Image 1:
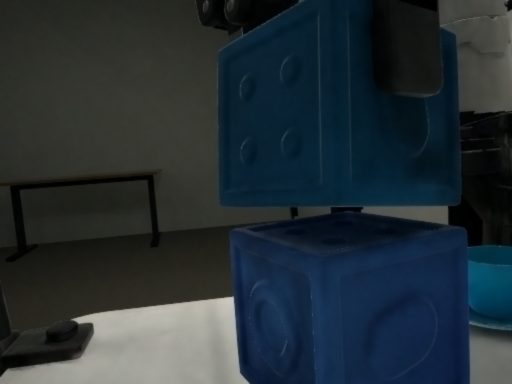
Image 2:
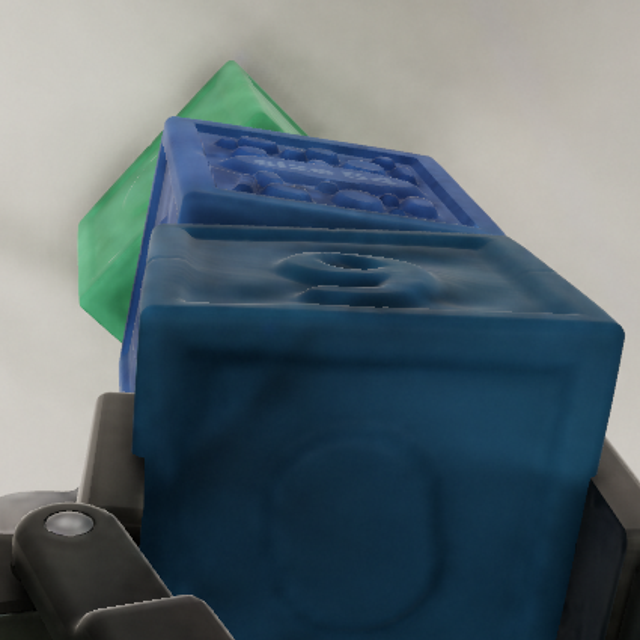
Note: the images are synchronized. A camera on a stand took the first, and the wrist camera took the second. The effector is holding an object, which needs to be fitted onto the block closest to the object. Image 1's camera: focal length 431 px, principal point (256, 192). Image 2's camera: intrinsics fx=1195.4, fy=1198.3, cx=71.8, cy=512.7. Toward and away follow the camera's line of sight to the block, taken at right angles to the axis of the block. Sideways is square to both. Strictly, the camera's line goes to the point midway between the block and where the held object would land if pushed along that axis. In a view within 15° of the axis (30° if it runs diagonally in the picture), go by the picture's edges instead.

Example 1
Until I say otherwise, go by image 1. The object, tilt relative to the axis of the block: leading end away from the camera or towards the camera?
towards

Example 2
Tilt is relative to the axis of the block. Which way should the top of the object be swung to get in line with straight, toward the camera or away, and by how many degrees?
Toward the camera, 8°

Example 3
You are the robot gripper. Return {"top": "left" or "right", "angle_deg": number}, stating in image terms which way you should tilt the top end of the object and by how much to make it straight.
{"top": "left", "angle_deg": 2}

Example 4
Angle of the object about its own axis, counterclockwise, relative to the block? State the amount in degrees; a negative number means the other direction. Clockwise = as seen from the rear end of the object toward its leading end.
8
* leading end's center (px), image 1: (334, 207)
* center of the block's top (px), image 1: (338, 227)
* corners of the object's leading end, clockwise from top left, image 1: (216, 208), (332, 206), (463, 206), (337, 207)
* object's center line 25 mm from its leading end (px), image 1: (333, 129)
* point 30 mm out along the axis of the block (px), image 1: (333, 133)
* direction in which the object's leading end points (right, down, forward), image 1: [0.01, 1.00, -0.03]
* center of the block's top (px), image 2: (310, 375)
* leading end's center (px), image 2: (311, 395)
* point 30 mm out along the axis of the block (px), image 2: (342, 462)
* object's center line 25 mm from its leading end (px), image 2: (329, 450)
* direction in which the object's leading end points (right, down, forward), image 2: [0.08, -0.40, 0.91]
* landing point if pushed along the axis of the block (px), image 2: (305, 378)
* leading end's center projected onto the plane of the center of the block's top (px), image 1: (335, 227)
